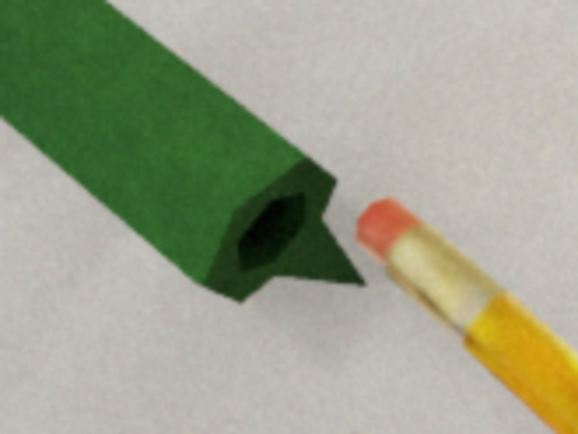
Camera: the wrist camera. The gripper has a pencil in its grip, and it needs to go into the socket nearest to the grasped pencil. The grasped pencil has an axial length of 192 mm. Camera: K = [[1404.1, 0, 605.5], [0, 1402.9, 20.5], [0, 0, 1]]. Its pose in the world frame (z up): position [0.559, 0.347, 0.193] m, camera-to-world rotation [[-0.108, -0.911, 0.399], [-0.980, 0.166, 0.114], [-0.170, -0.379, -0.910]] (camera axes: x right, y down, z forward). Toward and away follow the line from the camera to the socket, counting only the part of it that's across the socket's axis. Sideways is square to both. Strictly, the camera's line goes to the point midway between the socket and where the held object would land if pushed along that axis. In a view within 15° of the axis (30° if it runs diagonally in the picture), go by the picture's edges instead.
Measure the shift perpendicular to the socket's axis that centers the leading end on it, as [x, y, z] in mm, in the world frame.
[-6.1, 5.9, 0.1]

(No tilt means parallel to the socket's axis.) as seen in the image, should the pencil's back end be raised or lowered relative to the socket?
it should be raised.

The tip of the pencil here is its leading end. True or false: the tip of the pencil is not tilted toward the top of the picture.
False

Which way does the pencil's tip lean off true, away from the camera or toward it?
Toward

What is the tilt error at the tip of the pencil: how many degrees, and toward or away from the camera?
3° toward the camera

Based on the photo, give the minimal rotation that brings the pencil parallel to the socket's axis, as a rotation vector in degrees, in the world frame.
[-2, 2, 4]

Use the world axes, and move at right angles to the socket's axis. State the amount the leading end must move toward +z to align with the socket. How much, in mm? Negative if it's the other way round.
0.1

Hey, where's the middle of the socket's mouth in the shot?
(273, 231)

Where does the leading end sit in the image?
(369, 213)

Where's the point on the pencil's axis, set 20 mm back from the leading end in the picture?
(492, 325)

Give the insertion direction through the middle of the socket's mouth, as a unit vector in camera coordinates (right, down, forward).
[-0.78, -0.51, 0.36]

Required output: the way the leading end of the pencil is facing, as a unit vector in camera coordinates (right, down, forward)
[-0.74, -0.59, 0.32]

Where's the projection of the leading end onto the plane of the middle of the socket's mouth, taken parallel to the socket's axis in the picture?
(319, 174)
